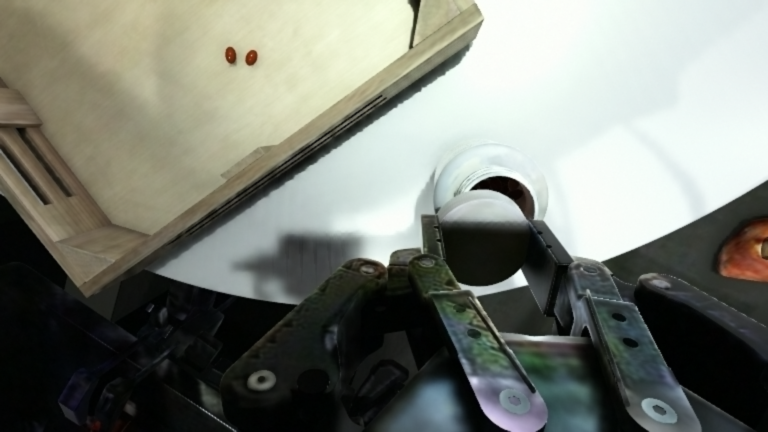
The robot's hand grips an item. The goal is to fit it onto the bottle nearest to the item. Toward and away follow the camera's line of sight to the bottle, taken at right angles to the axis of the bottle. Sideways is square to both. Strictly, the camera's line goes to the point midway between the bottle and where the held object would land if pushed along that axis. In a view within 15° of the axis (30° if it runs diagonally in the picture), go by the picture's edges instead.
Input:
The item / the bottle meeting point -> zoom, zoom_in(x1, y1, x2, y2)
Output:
zoom_in(360, 160, 590, 390)
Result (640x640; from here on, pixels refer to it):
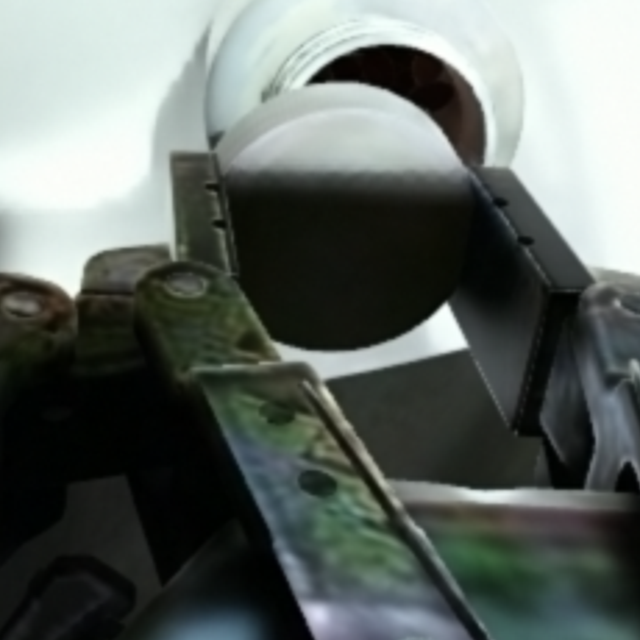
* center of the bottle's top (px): (383, 143)
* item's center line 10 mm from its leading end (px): (339, 235)
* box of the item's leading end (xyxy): [196, 82, 461, 316]
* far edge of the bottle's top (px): (433, 237)
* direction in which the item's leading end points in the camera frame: [0.04, -0.40, 0.92]
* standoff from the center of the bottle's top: 7.1 mm
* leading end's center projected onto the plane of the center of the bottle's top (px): (322, 193)

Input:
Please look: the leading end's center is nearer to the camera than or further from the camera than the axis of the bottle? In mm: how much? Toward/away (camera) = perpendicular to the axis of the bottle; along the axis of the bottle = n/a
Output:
further, 2.9 mm

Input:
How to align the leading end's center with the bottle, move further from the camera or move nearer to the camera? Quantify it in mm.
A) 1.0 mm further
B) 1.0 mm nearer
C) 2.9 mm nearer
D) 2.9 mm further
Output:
C

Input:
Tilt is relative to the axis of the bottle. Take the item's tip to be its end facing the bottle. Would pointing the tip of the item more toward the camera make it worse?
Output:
Yes

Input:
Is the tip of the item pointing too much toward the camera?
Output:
Yes

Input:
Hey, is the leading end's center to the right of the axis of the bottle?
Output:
no

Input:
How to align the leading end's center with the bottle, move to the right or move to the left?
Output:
right
